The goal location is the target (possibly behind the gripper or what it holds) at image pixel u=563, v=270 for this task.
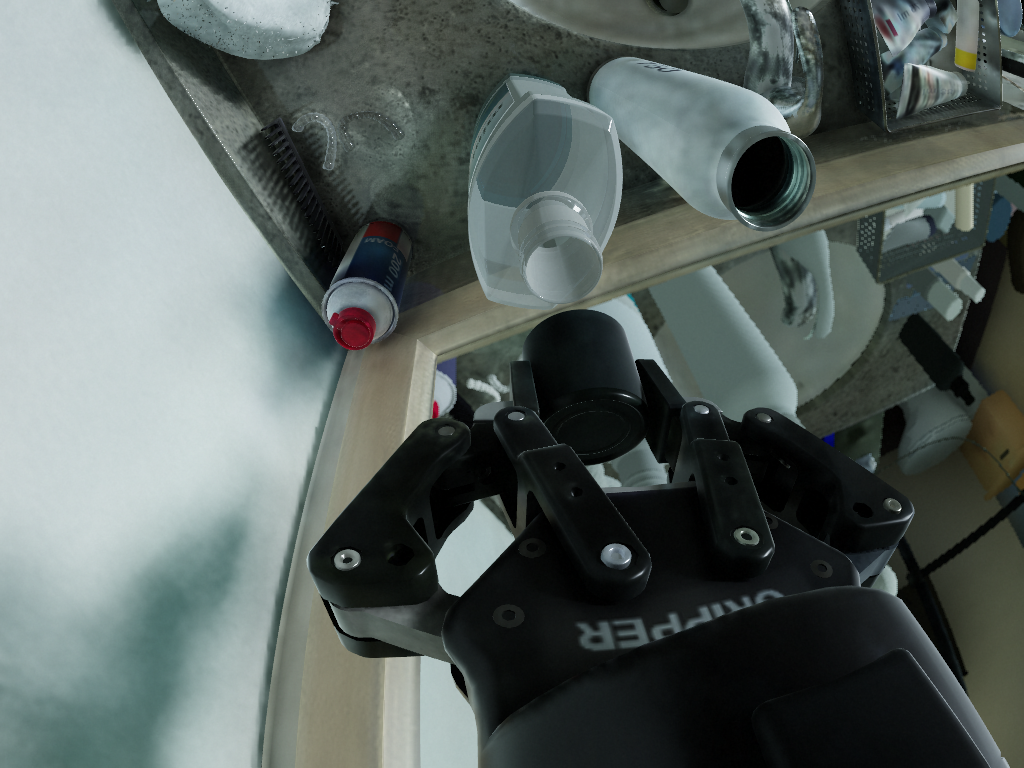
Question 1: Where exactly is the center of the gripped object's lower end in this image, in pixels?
x=575, y=349
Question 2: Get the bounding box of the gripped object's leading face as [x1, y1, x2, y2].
[521, 308, 626, 385]
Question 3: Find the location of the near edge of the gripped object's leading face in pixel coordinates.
x=563, y=310
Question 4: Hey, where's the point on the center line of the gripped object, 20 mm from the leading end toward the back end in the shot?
x=582, y=388
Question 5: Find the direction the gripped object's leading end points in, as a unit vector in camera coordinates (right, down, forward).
[-0.05, -0.74, 0.68]
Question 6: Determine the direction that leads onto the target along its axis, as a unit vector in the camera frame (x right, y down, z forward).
[-0.06, -0.68, 0.73]
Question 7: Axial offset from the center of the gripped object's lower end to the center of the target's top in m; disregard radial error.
0.033 m
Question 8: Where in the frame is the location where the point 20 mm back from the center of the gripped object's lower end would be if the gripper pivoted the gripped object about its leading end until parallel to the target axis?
x=584, y=384
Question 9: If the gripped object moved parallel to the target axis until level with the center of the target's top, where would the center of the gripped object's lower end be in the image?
x=562, y=304
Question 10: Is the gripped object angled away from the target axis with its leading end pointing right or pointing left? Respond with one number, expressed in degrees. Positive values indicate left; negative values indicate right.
-2
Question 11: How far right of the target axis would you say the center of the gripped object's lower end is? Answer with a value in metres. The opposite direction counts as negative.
-0.004
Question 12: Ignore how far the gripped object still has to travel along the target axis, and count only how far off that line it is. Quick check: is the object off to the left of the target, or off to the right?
It's off to the left.
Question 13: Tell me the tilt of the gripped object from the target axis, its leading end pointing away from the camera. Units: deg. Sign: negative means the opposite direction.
-4
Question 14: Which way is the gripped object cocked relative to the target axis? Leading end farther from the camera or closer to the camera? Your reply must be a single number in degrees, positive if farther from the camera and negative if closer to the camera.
-4
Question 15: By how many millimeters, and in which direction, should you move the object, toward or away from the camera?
16 mm toward the camera
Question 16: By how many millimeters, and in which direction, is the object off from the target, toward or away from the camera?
16 mm away from the camera
